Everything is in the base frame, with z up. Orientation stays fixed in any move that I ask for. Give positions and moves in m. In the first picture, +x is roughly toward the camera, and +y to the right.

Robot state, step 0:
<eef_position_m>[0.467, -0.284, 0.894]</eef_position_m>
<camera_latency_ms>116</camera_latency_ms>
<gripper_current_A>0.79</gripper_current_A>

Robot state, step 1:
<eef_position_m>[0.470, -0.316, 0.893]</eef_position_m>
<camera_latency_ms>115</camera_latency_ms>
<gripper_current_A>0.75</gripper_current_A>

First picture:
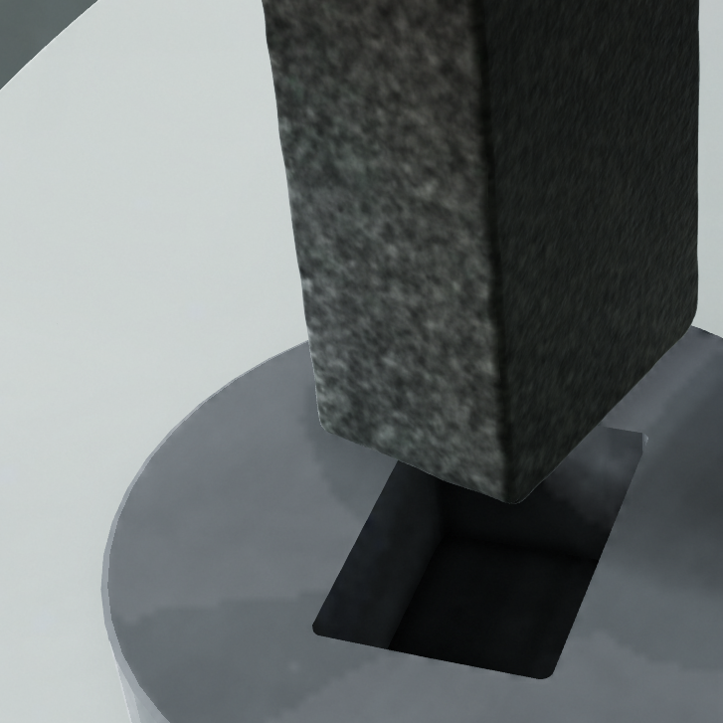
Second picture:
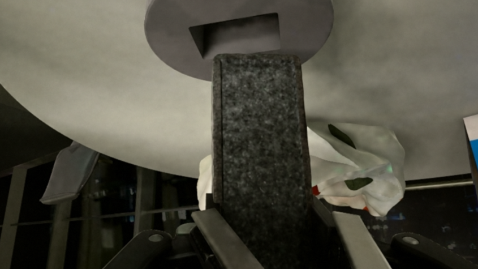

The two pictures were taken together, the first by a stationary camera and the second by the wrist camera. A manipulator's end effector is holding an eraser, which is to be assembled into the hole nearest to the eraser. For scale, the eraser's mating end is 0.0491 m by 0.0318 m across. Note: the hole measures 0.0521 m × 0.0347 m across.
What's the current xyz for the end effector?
[0.470, -0.316, 0.893]

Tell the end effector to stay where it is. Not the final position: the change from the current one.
[0.000, 0.000, 0.000]

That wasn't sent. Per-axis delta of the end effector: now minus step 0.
[0.003, -0.032, -0.001]
